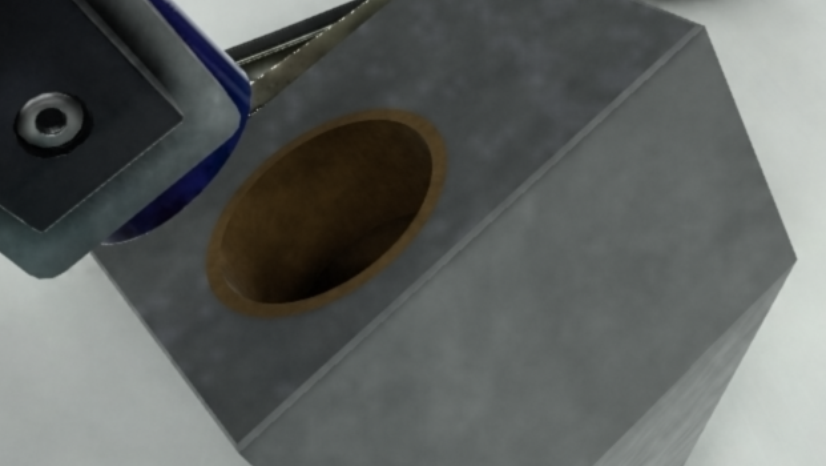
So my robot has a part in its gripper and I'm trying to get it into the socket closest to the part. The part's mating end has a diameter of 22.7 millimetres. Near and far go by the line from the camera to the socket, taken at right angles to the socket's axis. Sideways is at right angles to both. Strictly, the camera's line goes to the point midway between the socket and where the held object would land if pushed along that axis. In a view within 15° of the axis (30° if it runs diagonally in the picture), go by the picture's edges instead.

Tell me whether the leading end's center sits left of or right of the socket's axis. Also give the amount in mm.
Left, 9.0 mm
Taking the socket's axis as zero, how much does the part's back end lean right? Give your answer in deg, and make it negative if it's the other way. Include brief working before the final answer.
Leading end at (163, 151)
10 mm back along its center line: (87, 87)
If it were straight, that would be at (99, 78)
The difference has a component of 14.7 px left
At about 11.1 px/mm, that's 14.7 / 11.1 = 1.3 mm
Its back end leans asin(1.3 / 10) = 7° that way, so its leading end points right
So: -7
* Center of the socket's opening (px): (324, 206)
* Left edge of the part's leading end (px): (80, 231)
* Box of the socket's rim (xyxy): [220, 119, 432, 303]
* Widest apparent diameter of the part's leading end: 230 px
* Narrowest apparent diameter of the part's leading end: 106 px
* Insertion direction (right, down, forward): [0.39, 0.66, 0.65]
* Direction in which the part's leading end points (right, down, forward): [0.49, 0.57, 0.66]
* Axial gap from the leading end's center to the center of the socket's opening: 17.2 mm
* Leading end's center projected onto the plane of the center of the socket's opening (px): (259, 260)
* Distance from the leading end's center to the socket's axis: 9.0 mm
